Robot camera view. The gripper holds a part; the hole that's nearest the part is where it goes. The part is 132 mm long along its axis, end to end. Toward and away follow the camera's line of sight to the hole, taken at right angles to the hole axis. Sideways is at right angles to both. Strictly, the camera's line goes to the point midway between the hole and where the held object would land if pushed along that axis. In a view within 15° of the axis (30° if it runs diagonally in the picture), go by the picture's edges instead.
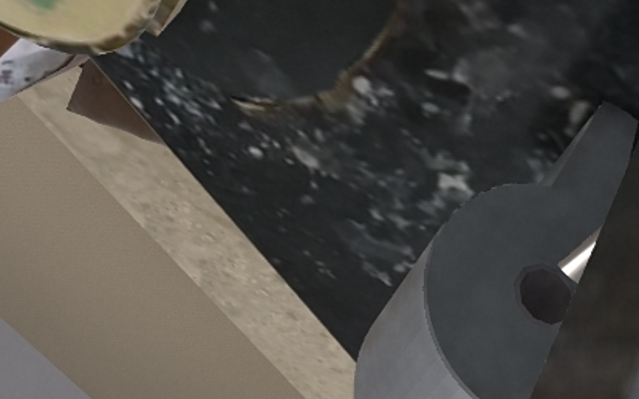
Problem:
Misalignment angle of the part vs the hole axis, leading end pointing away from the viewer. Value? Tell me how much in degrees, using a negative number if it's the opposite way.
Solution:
-12

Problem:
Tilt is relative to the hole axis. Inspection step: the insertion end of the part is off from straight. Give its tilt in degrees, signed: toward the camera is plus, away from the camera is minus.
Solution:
12°

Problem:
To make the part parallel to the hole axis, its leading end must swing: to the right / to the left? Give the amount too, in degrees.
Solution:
Right, 2°

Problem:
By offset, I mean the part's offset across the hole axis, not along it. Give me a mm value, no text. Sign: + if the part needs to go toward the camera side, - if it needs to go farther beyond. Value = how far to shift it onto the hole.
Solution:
-8.9

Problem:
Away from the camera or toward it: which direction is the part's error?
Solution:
Toward the camera.

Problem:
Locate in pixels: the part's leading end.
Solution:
(572, 275)

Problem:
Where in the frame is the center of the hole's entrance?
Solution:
(546, 296)

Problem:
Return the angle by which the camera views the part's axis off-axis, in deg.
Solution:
47°

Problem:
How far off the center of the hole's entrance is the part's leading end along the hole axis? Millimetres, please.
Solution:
22.5 mm

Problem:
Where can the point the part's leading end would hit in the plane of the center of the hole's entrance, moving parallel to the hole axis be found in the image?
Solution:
(518, 333)
